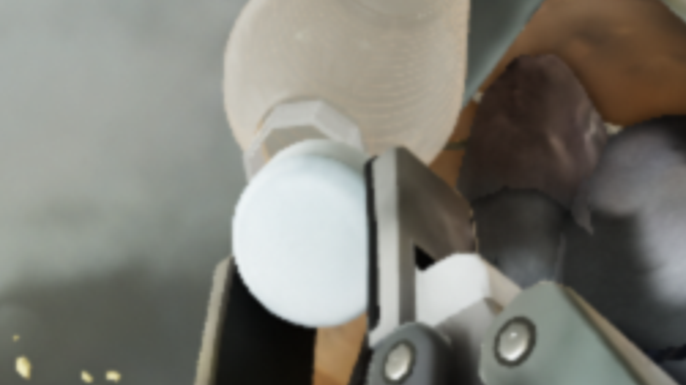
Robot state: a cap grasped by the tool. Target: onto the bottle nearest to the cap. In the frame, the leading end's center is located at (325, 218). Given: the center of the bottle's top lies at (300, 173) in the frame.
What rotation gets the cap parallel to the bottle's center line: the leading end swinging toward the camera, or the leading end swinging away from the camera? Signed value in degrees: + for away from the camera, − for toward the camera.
-11

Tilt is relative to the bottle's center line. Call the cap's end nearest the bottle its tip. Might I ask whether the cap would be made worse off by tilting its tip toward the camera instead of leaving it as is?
No

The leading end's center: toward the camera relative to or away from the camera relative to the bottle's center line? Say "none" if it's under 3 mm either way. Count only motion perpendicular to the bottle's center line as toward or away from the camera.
none

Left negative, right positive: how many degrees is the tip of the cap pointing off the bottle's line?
4°
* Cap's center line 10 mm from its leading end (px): (315, 237)
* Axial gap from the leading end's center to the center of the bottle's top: 10.9 mm
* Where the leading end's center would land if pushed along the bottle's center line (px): (335, 189)
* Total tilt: 12 degrees
